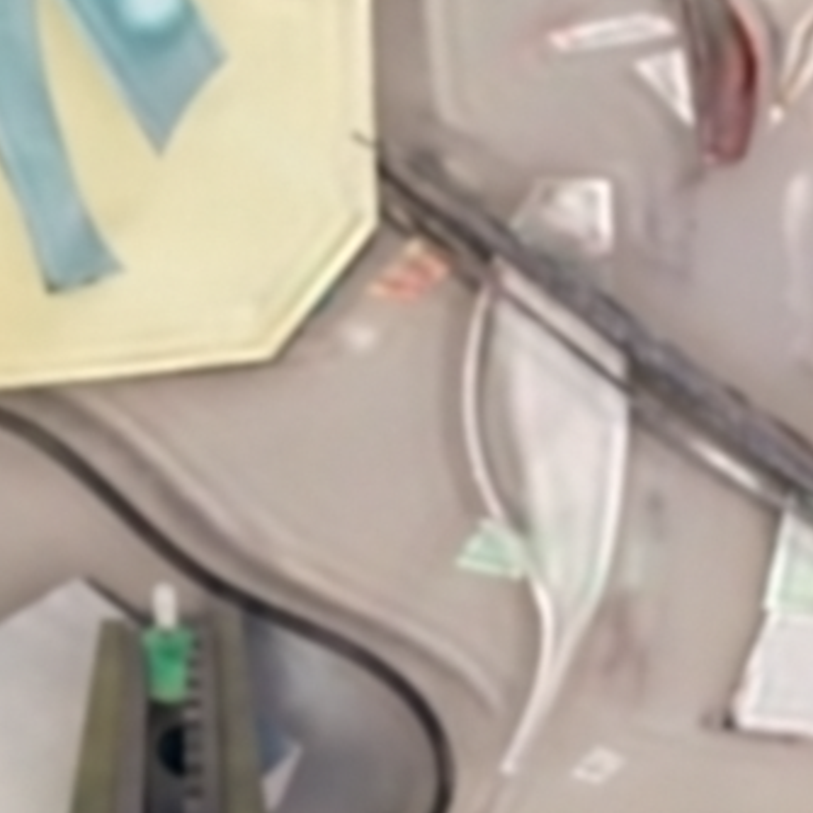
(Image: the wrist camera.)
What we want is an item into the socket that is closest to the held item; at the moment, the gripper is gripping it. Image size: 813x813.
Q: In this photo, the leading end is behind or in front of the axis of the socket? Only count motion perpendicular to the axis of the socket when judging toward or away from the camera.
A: Behind
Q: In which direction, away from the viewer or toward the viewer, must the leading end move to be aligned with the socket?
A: Toward
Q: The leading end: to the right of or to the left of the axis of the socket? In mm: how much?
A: Left, 5.3 mm
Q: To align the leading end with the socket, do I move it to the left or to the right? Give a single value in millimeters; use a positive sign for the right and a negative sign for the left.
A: 5.3
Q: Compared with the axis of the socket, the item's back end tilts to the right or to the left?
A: Left
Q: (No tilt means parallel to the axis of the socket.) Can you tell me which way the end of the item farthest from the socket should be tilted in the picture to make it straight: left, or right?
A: Right
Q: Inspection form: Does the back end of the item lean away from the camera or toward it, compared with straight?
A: The back end leans 7° away from the camera.
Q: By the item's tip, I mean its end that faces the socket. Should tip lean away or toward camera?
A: away
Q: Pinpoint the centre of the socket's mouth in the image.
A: (192, 752)
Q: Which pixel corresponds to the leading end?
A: (171, 687)
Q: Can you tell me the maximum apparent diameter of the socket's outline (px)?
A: 60 px
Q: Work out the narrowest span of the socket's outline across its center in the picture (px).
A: 45 px
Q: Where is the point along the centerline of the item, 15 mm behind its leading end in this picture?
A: (164, 598)
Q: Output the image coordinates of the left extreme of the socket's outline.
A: (163, 744)
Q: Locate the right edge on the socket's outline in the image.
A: (221, 761)
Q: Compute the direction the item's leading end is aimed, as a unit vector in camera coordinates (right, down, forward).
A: [0.02, 0.96, 0.27]
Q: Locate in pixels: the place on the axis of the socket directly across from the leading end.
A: (208, 704)
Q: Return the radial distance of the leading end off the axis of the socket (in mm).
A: 5.4 mm
